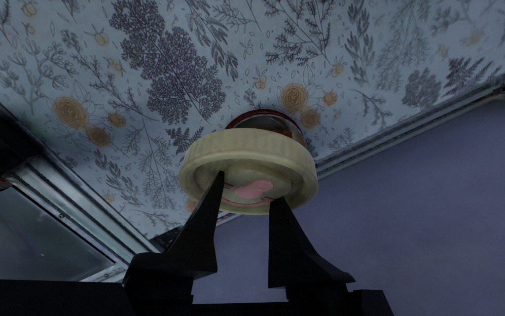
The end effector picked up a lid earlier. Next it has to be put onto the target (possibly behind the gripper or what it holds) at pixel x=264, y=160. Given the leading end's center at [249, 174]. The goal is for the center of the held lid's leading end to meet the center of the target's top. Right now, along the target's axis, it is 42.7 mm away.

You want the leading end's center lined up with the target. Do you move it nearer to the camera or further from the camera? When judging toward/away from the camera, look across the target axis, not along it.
Further
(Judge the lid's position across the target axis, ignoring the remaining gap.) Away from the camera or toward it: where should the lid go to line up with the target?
Away from it
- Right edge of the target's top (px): [307, 148]
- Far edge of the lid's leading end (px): [264, 198]
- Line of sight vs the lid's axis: 59°
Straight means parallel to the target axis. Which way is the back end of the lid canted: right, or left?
It's canted left.
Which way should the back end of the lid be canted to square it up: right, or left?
It should be canted right.
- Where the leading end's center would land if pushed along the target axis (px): [247, 158]
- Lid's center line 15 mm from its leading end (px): [248, 189]
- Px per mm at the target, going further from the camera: 0.7
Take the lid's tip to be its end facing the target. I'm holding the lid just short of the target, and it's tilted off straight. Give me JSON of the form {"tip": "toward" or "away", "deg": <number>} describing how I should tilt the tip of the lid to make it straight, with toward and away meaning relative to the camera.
{"tip": "away", "deg": 29}
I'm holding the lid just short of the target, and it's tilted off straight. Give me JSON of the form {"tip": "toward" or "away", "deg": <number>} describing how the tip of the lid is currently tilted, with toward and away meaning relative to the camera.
{"tip": "toward", "deg": 29}
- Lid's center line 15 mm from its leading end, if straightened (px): [250, 182]
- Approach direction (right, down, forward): [-0.08, -0.36, 0.93]
